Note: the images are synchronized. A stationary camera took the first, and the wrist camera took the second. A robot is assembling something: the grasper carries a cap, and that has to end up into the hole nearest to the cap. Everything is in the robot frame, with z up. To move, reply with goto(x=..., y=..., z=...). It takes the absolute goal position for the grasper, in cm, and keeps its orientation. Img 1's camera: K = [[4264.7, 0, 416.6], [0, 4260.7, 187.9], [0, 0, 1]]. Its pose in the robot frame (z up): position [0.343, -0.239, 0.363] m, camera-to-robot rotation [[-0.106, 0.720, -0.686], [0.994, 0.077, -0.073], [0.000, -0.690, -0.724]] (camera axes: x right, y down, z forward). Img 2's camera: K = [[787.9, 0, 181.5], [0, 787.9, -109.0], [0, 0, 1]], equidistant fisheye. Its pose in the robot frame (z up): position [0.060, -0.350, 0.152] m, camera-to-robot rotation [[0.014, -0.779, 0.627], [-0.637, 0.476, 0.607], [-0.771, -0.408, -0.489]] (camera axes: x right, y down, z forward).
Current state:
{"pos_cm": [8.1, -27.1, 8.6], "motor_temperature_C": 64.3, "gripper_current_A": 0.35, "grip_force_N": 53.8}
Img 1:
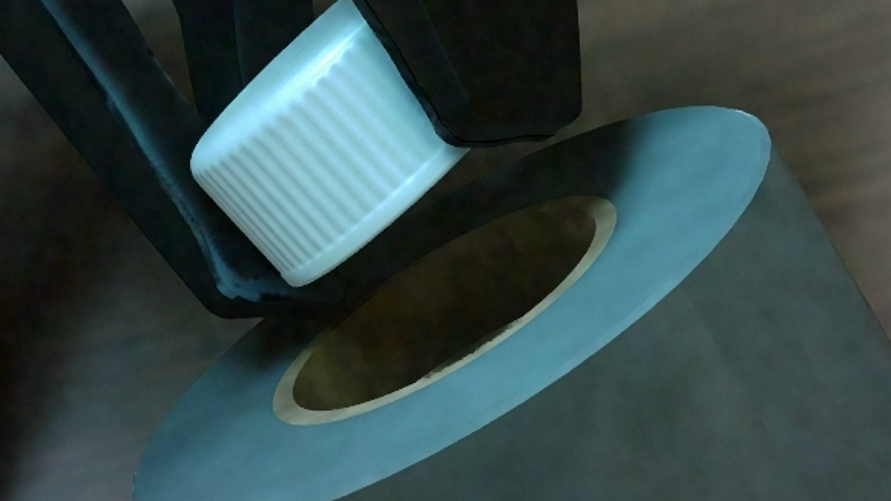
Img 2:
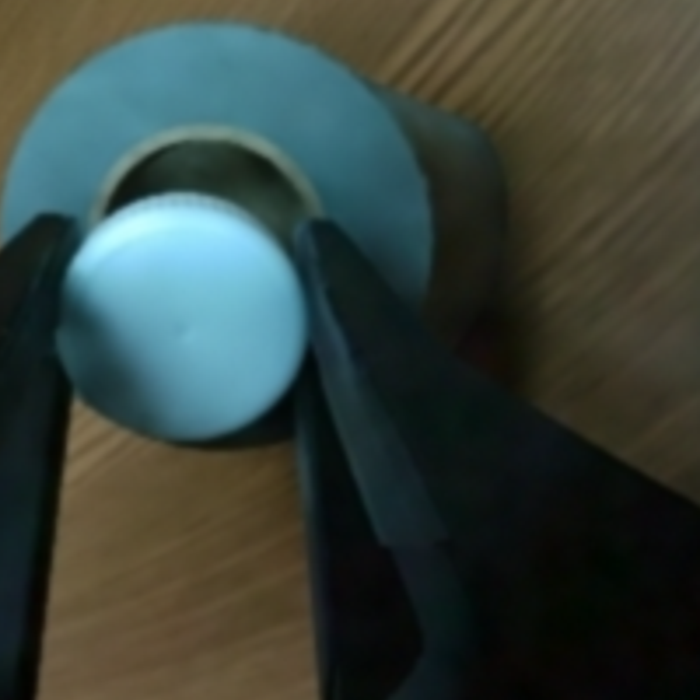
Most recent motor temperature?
64.3 C

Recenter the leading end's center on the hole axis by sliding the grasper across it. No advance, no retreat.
goto(x=8.7, y=-27.3, z=8.7)
